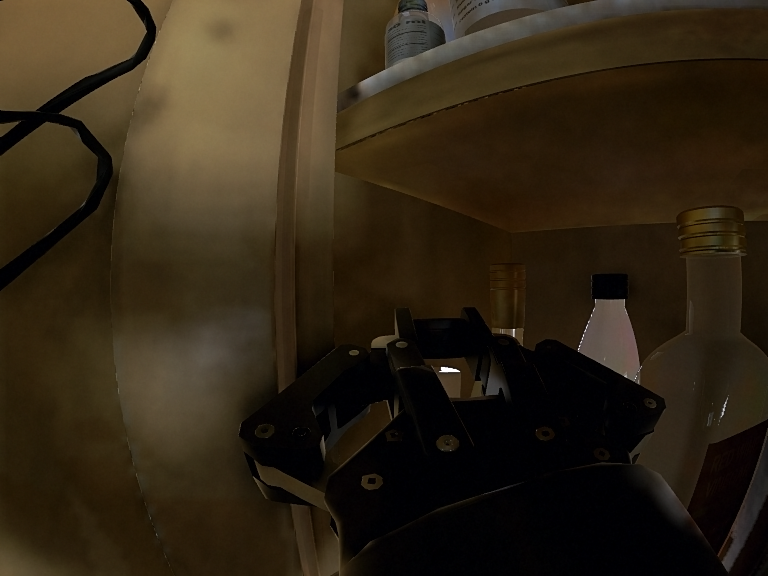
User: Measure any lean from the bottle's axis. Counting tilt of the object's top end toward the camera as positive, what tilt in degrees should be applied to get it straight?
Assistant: 8°
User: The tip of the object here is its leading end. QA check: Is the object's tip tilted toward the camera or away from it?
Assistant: The tip is tilted 8° toward the camera.
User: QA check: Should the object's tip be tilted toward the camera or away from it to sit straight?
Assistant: The tip should be tilted 8° away from the camera.
